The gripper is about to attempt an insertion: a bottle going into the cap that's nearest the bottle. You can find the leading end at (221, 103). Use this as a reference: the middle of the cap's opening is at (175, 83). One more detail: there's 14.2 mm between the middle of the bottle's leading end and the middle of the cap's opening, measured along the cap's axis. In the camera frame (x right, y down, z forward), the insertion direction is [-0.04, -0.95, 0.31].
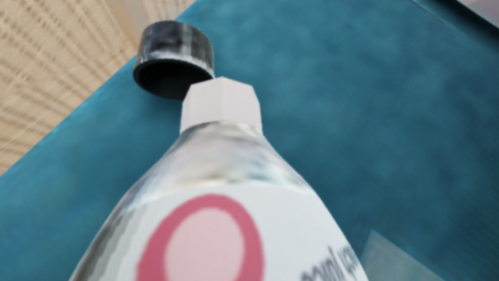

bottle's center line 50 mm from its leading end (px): (223, 261)
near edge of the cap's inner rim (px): (172, 61)
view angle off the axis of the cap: 60°
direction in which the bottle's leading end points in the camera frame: [-0.05, -0.89, 0.46]
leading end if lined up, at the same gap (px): (173, 113)
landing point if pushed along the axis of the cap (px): (221, 70)
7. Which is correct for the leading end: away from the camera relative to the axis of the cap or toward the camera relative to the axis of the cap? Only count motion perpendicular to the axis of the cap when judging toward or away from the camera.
toward
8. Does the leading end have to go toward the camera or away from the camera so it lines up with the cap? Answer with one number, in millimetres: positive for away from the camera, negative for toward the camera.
12.5
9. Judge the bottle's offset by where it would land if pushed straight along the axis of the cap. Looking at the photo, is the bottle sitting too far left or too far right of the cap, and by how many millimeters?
Too far right, 18.0 mm
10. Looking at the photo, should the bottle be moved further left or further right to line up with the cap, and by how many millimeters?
Further left, 18.0 mm
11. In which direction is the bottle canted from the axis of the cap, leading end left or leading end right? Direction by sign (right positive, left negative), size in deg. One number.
1
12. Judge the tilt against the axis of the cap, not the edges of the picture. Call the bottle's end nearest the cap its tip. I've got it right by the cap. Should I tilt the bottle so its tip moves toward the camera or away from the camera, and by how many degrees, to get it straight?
Tip toward the camera, 9°
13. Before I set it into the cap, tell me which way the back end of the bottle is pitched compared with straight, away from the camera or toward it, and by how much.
Toward the camera by 9°
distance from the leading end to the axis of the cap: 21.9 mm
